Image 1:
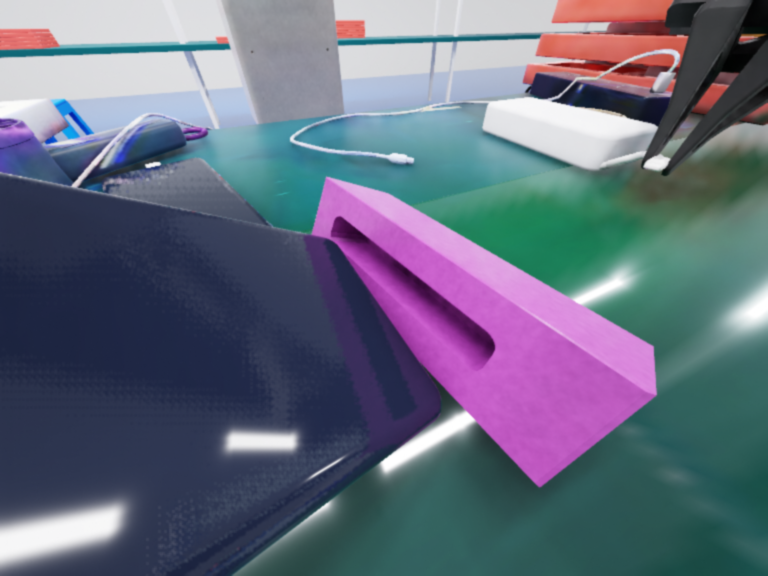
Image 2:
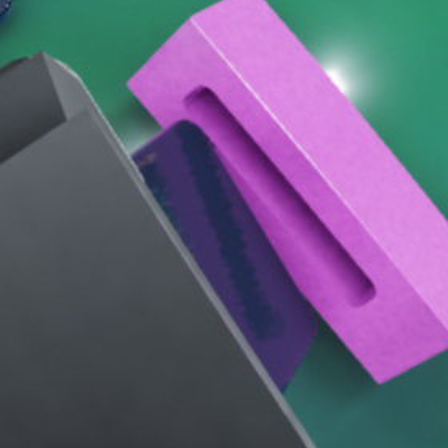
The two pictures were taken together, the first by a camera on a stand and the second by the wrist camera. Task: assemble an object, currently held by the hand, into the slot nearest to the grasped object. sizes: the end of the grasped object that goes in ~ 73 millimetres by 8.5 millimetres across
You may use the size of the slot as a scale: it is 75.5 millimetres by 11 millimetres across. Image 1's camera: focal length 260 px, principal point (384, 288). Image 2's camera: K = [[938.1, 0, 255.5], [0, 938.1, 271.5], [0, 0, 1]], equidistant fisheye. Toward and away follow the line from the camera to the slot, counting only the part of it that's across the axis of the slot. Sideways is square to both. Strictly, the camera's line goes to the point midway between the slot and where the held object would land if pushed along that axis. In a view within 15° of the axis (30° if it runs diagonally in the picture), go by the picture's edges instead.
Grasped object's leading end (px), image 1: (375, 312)
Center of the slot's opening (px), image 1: (390, 275)
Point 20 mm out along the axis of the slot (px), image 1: (338, 278)
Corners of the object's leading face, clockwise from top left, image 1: (337, 240), (447, 397), (428, 411), (327, 256)
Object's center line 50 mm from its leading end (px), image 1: (201, 328)
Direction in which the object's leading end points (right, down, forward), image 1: [0.65, 0.01, 0.76]
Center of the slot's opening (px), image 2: (280, 197)
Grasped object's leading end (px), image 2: (249, 227)
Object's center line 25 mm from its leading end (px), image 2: (216, 266)
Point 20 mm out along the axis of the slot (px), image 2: (247, 229)
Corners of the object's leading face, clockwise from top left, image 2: (176, 130), (199, 118), (320, 321), (297, 330)
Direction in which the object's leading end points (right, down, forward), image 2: [0.35, -0.44, 0.83]
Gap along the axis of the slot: 1.1 mm
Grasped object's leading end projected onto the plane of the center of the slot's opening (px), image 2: (251, 225)
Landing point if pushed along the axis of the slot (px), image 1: (378, 312)
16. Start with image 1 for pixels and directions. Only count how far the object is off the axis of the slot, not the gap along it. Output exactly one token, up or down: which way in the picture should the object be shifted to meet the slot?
up
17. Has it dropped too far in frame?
Yes
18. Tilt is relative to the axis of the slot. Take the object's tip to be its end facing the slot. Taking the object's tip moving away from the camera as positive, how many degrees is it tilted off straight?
6°
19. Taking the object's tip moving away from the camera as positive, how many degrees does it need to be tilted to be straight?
-6°
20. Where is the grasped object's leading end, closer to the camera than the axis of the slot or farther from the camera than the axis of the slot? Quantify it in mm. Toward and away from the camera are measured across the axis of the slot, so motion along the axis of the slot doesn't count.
Farther, 7.9 mm
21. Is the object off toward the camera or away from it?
away
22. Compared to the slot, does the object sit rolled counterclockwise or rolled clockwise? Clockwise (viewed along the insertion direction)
Clockwise
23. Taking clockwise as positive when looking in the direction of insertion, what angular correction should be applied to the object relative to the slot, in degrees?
-12°
